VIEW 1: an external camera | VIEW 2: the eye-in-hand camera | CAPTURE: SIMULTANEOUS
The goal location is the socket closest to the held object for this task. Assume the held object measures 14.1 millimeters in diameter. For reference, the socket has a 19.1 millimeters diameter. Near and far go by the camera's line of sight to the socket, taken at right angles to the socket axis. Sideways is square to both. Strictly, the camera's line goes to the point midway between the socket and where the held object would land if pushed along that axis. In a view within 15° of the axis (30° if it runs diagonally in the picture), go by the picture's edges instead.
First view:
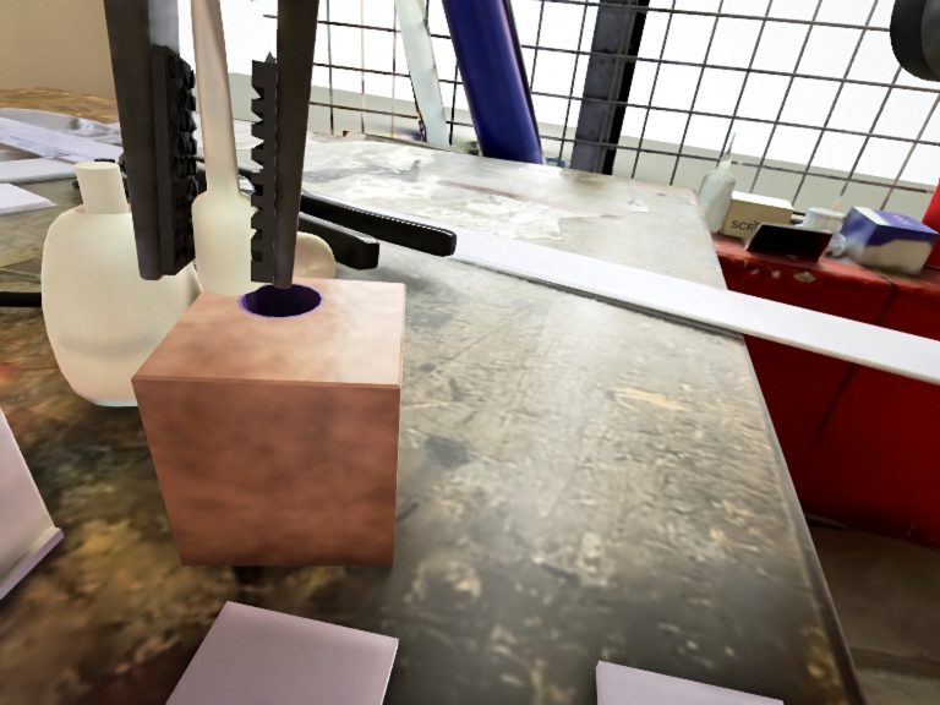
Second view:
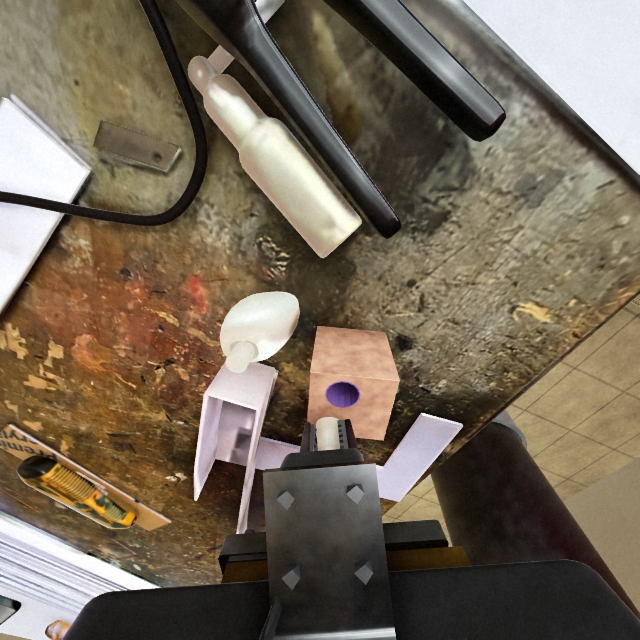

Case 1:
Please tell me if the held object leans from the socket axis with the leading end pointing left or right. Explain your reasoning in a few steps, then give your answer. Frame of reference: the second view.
Leading end at (328, 423)
10 mm back along its center line: (329, 440)
If it were straight, that would be at (327, 437)
The difference has a component of 1.7 px right
At about 1.81 px/mm, that's 1.7 / 1.81 = 0.9 mm
Its tail end leans asin(0.9 / 10) = 5° that way, so its leading end points left
Final answer: Left
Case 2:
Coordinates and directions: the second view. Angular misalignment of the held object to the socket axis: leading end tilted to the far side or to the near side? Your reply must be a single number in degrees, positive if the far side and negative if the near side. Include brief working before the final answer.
If it were straight, the held object would be seen about 49° from end-on
It's seen about 63° from end-on
Its tail end leans 63 - 49 = 14° to the far side, so its leading end points to the near side
Final answer: -14
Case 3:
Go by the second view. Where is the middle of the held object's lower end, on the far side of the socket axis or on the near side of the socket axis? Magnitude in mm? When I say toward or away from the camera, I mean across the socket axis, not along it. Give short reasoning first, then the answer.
The second view: leading end at (328, 423), socket at (342, 394)
The first view: leading end at (232, 275), socket at (282, 299)
Let g be the gap along the axis, d the offset away from the second view's camera, and s the offset to the right in the second view
s ≈ -8.2 mm
In the second view it looks 15.9 mm out along the axis: 0.68 g + 0.73 d + 0.03 s = 15.9
In the first view it looks 5.9 mm out along the axis: 0.9 g - 0.43 d - 0.07 s = 5.9
Solving: g = 11.4 mm, d = 11.5 mm
Final answer: 11.5 mm to the far side
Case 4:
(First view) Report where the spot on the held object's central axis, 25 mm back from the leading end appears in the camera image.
(222, 170)
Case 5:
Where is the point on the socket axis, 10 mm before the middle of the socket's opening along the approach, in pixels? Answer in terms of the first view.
(279, 262)
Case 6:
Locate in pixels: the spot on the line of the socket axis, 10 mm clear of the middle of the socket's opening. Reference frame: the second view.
(342, 407)
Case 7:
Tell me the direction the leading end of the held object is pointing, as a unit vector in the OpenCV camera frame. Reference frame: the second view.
[-0.03, -0.66, 0.75]
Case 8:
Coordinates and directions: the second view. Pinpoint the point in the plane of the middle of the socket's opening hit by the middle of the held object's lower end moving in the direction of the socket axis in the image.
(328, 408)
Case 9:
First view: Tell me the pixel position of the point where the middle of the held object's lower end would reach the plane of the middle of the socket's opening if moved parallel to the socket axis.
(239, 320)
